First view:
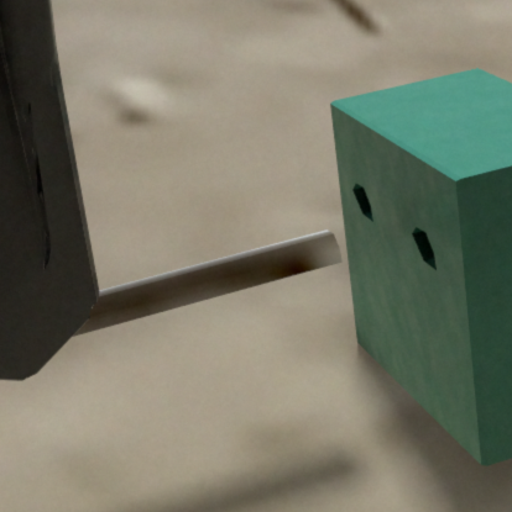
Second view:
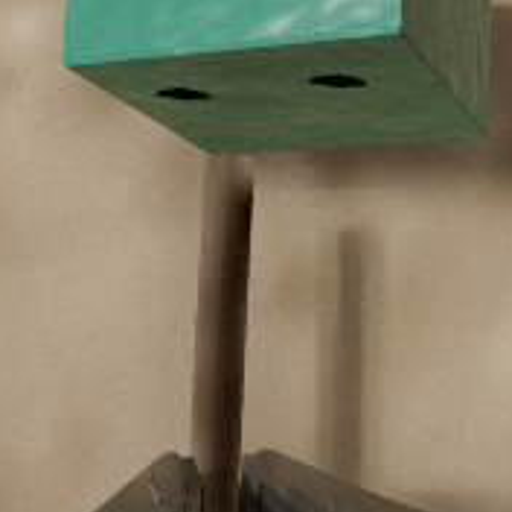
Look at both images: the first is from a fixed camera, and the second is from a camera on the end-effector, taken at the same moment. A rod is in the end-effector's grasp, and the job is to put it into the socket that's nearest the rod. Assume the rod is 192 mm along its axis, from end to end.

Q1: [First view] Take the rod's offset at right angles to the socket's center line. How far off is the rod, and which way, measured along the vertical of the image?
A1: 4 mm toward the bottom
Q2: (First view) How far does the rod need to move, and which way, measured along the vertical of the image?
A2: 4 mm toward the top
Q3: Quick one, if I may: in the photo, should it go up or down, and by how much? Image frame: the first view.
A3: Up, 4 mm
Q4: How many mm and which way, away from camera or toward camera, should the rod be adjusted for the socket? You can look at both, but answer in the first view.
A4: 3 mm away from the camera.
